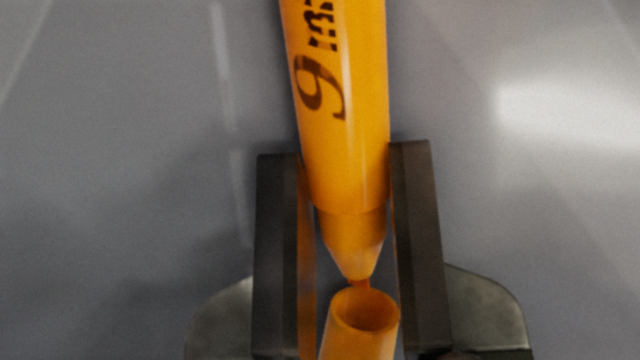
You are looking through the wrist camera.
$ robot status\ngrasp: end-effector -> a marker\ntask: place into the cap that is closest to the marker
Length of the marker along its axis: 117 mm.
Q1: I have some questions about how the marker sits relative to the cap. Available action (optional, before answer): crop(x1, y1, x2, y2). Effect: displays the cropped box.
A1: crop(250, 170, 440, 360)
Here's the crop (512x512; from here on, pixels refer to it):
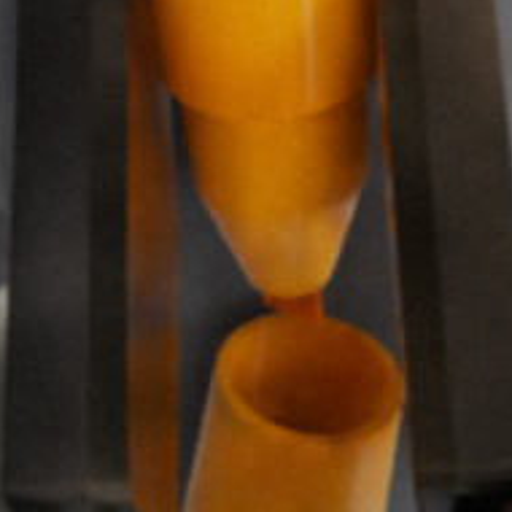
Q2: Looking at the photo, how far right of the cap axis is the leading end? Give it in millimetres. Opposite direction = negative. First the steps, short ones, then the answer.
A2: Leading end at (300, 317), cap at (309, 375)
Gap along the axis ≈ 5.8 mm
Pushed straight in, it lands at (291, 368)
Its miss has a component of 19.0 px left
Scale that way ≈ 11.93 px/mm
Offset = 19.0 / 11.93 = 1.6 mm
Final answer: -1.6
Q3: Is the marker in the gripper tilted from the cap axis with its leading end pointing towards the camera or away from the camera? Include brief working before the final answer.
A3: If it were straight, the marker would be seen about 49° from end-on
It's seen about 47° from end-on
Its back end leans 49 - 47 = 2° towards the camera, so its leading end points away from the camera
Final answer: away
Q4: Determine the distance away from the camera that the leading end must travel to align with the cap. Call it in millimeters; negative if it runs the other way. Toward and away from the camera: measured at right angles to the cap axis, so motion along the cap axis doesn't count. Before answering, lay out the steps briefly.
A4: Leading end at (300, 317), cap at (309, 375)
Gap along the axis ≈ 5.8 mm
Pushed straight in, it lands at (291, 368)
Its miss has a component of 2.6 px away from the camera
Scale that way ≈ 8.2 px/mm
Offset = 2.6 / 8.2 = 0.3 mm
Final answer: -0.3
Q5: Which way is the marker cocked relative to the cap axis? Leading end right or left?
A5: right
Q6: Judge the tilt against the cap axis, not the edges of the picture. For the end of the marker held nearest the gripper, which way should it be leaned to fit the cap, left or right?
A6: right
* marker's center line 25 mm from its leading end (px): (277, 67)
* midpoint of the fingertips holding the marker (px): (263, 5)
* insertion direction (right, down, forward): [-0.10, 0.84, 0.53]
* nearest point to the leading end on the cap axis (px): (319, 323)
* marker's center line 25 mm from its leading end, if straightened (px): (346, 65)
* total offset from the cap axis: 1.6 mm
